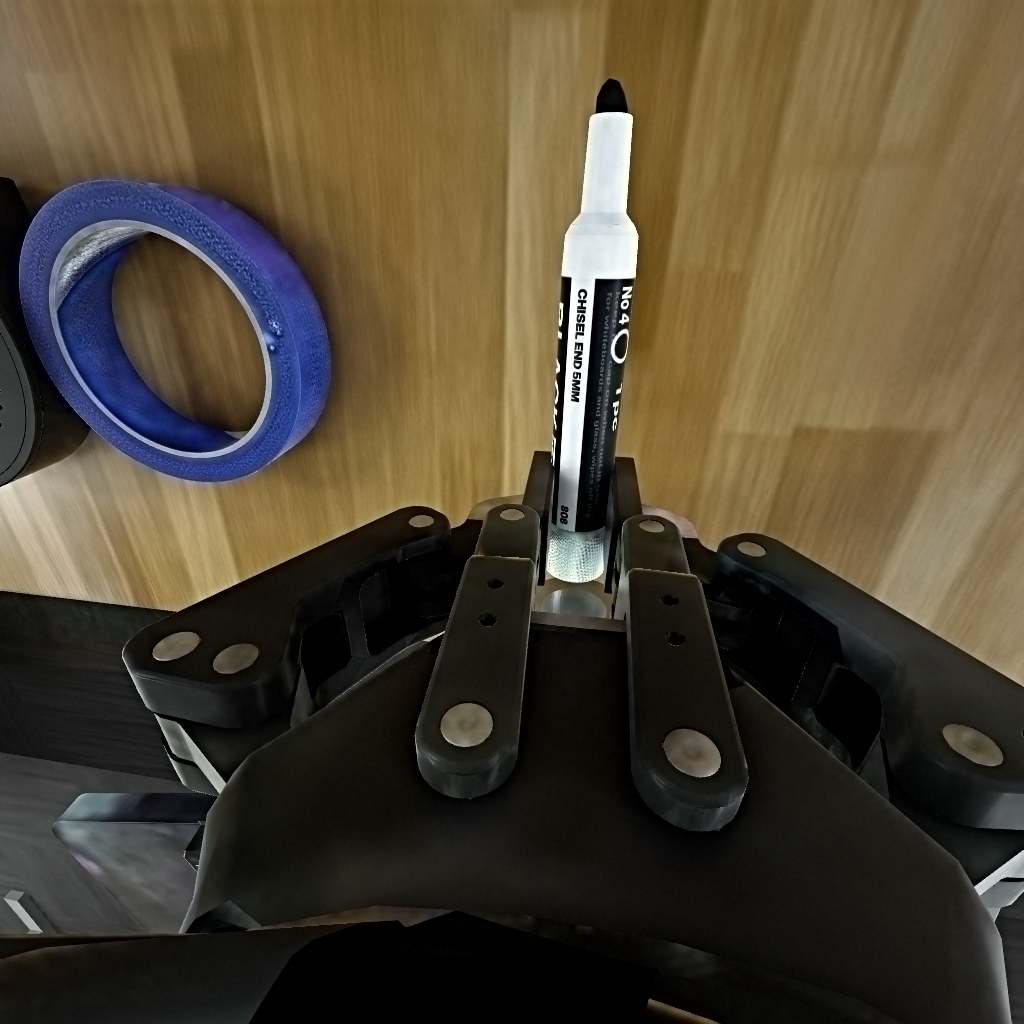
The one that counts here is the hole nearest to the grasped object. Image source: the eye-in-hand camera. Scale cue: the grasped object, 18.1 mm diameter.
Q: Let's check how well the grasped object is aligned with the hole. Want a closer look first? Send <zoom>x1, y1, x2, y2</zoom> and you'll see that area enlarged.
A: <zoom>380, 300, 720, 640</zoom>
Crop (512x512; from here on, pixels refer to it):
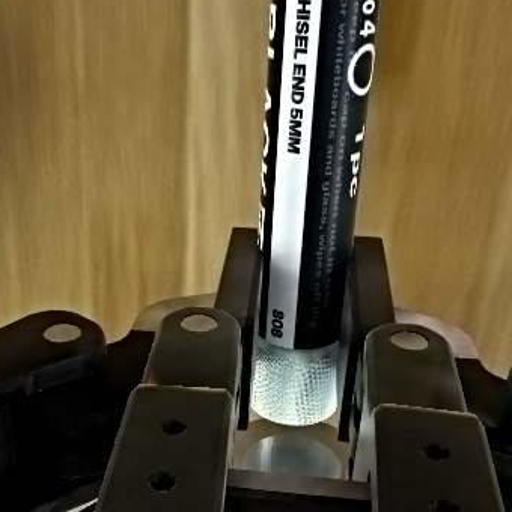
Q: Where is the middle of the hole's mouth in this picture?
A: [291, 464]
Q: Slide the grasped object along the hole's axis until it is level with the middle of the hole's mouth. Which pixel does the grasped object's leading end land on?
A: [289, 444]
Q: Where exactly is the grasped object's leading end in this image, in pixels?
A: [292, 400]
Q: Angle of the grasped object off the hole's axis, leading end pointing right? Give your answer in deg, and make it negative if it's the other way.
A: -1
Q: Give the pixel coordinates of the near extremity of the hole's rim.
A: [289, 497]
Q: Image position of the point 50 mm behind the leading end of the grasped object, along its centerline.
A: [311, 160]
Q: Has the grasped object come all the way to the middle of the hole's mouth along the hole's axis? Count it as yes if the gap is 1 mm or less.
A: no
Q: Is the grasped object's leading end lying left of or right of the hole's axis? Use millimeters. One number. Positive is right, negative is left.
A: -0.7
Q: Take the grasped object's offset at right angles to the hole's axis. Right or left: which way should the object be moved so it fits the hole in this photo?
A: right
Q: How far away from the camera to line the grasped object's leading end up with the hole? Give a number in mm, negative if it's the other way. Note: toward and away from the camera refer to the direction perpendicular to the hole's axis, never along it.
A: -6.5
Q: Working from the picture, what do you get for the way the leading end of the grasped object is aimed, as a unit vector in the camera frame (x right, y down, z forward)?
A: [-0.01, 0.88, 0.47]
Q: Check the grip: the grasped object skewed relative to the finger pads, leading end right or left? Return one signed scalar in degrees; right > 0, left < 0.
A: 0
